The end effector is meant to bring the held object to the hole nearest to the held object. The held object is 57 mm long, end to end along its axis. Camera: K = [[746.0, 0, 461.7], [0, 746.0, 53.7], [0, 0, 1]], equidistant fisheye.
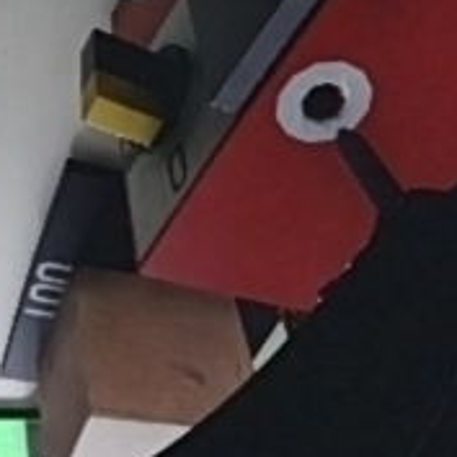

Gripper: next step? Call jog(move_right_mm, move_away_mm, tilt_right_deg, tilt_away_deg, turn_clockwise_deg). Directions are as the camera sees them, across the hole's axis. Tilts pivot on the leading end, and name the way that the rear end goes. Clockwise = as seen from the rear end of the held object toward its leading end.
jog(-0.7, 0.6, -6, 2, 0)
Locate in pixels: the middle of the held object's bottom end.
[341, 131]
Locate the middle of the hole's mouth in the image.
[324, 103]
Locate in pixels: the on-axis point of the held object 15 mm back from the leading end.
[373, 177]
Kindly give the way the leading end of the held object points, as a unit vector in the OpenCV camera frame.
[-0.50, -0.47, 0.73]
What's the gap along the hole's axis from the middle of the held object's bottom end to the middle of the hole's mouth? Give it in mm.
10.3 mm
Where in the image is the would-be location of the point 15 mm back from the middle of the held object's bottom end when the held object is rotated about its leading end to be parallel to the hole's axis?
[366, 183]
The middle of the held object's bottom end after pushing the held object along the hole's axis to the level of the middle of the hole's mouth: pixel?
[326, 99]
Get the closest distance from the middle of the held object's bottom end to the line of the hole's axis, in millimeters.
0.9 mm
